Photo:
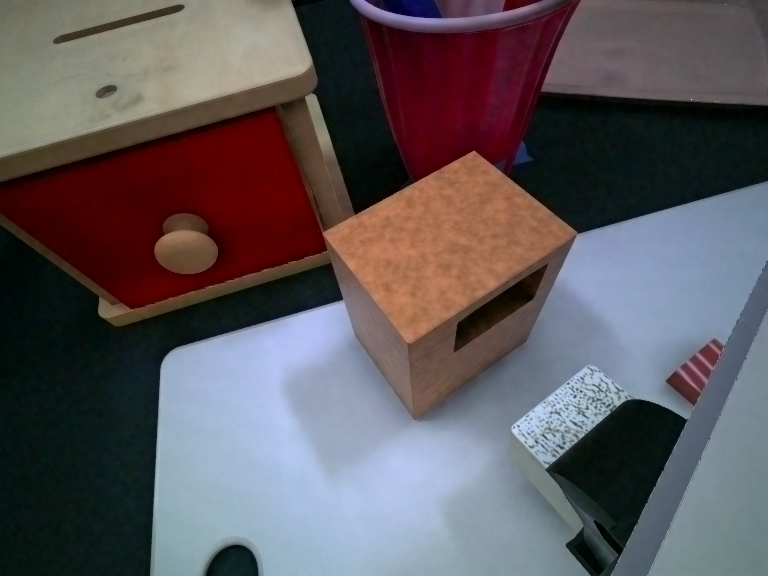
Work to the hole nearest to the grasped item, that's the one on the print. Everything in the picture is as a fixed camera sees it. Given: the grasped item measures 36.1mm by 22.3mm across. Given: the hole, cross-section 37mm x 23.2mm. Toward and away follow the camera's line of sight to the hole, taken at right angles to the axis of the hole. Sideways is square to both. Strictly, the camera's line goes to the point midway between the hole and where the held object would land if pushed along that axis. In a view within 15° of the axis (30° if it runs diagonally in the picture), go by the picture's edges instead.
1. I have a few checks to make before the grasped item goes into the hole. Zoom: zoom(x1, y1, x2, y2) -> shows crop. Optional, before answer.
zoom(350, 190, 680, 520)
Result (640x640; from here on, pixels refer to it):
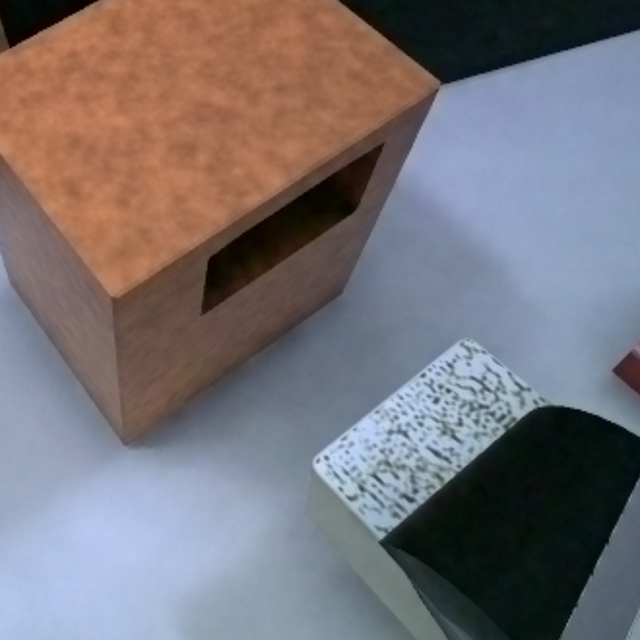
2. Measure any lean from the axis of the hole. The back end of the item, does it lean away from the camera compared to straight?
No
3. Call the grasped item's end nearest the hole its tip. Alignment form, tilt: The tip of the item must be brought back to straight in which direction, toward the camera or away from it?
The tip must be brought back 8° toward the camera.
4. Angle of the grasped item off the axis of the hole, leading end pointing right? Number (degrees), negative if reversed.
-5
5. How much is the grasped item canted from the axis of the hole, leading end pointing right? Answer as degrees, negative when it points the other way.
-5
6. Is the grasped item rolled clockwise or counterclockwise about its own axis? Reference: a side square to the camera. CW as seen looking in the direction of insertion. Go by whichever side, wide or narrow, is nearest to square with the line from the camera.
Clockwise
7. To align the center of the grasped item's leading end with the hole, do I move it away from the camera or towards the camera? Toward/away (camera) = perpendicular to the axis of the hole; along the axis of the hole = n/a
Towards
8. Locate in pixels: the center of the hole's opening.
(290, 231)
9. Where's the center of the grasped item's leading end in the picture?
(380, 422)
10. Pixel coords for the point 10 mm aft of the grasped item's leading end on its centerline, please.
(428, 468)
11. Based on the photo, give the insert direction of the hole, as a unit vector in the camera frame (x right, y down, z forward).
[-0.55, -0.68, 0.49]
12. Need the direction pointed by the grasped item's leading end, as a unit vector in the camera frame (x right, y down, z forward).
[-0.55, -0.58, 0.61]
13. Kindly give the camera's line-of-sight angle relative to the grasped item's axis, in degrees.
78 degrees
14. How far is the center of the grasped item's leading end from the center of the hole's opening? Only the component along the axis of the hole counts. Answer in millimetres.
31 mm
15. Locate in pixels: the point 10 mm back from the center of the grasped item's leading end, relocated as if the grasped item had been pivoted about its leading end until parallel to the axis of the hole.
(425, 472)
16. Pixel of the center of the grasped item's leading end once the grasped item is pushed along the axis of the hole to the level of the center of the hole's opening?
(261, 290)
